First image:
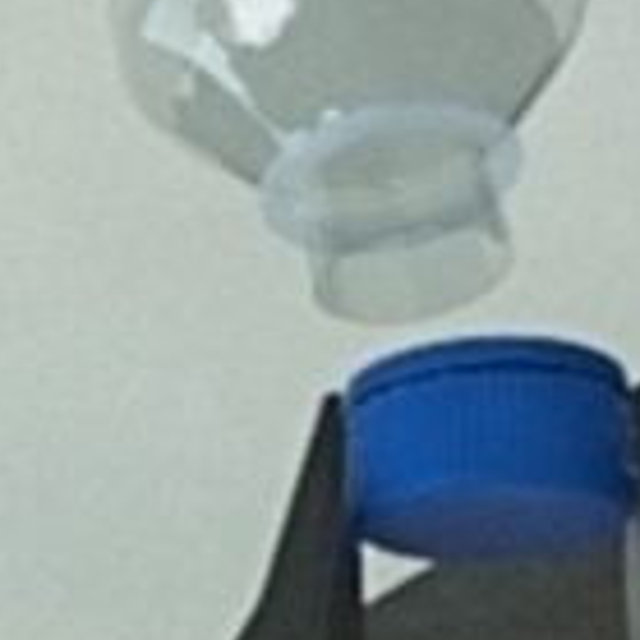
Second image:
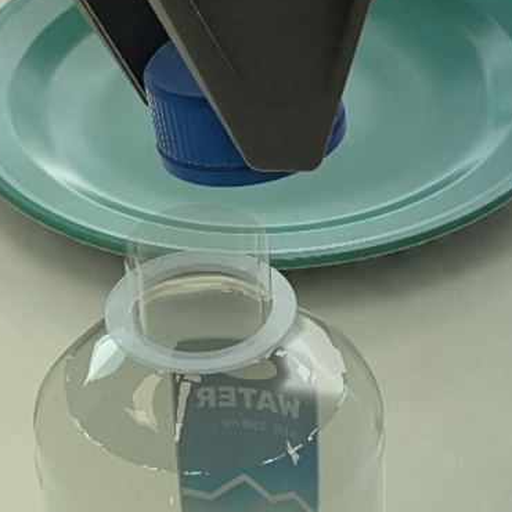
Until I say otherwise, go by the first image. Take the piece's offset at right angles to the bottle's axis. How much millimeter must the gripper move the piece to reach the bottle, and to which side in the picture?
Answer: 4.6 mm to the left

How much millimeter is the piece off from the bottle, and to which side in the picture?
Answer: 4.6 mm to the right

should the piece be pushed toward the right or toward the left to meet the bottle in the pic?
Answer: toward the left

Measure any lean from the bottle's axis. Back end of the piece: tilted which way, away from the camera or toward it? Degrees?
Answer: Away from the camera, 3°

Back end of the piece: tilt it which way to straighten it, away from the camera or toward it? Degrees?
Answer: Toward the camera, 3°

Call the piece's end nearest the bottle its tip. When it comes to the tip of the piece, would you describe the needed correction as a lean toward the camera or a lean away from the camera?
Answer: Away

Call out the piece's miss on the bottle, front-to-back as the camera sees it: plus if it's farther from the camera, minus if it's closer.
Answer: -8.8 mm

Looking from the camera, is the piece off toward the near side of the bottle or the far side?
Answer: Near side

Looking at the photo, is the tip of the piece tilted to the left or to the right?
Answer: To the right.

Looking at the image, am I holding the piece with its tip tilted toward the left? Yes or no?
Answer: No

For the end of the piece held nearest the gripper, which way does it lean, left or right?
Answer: left
